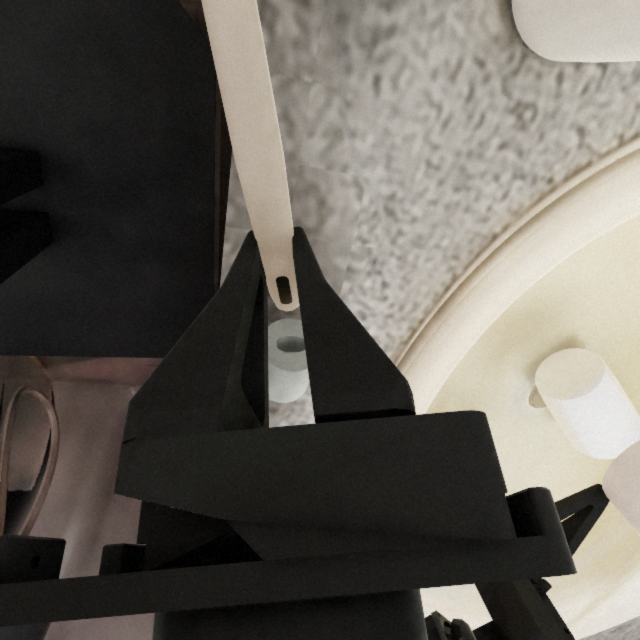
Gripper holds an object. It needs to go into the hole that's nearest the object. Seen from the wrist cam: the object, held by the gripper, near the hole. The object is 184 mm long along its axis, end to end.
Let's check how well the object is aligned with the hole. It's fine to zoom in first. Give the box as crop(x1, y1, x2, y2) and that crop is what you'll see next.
crop(210, 250, 370, 410)
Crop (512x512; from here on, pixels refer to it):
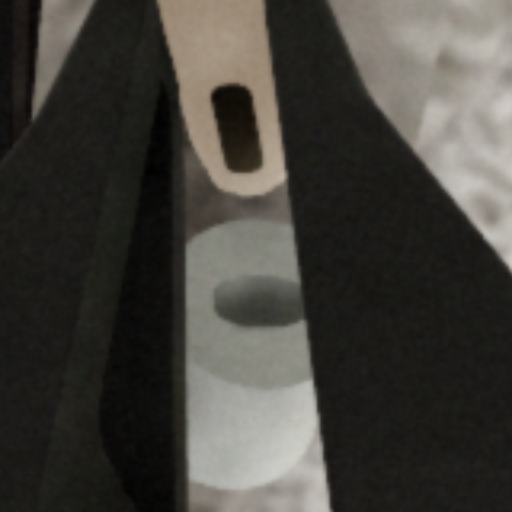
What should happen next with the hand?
Swing the object's back end 12.8 degrees right and 4.3 degrees away from the camera, pivoting on its leading end. Shift the object 5.1 mm right and 1.5 mm towards the camera. Then guide it straight in.
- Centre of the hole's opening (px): [261, 301]
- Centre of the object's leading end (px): [252, 185]
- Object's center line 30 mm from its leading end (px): [223, 36]
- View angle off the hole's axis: 30.3 degrees
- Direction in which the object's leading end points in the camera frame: [0.04, 0.51, 0.86]
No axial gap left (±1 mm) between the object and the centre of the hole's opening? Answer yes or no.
No
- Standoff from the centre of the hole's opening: 25.1 mm
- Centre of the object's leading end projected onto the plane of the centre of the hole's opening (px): [229, 283]
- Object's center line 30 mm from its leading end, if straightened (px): [288, 32]
